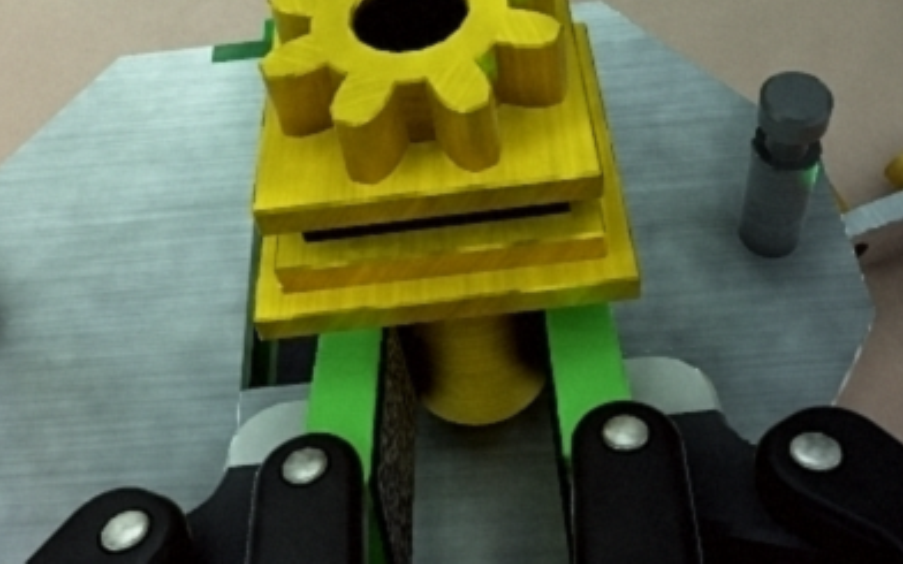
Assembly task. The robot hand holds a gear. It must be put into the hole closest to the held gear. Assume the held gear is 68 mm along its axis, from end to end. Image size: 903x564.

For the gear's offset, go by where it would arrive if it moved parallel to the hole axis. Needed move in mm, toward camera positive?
-25.1 mm

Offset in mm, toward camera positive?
25.1 mm

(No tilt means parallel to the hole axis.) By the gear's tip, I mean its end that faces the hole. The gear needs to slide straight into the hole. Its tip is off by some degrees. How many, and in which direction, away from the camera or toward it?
7.3 degrees, toward the camera.

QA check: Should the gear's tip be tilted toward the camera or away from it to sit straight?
The tip should be tilted 7.3° away from the camera.

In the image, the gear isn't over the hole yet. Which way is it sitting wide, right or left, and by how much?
Right, 14.9 mm

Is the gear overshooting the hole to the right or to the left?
right

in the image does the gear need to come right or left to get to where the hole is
left
